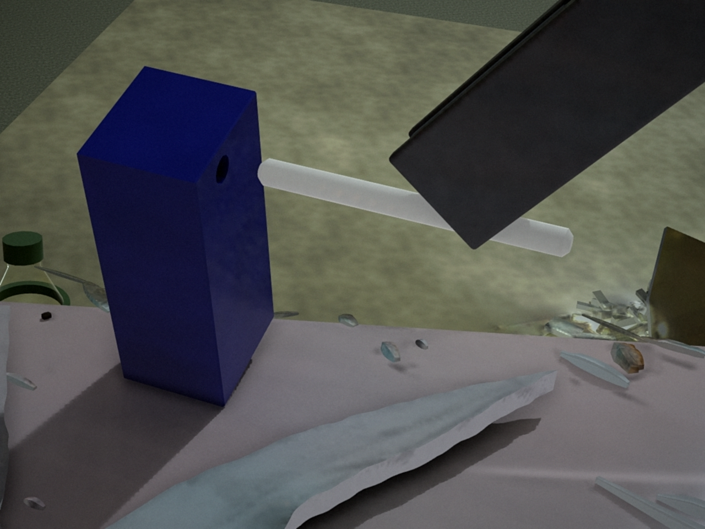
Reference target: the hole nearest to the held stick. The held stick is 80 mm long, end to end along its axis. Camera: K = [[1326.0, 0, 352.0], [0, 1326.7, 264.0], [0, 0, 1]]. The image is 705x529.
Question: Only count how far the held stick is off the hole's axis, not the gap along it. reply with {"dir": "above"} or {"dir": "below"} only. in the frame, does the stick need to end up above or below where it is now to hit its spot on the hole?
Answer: {"dir": "below"}
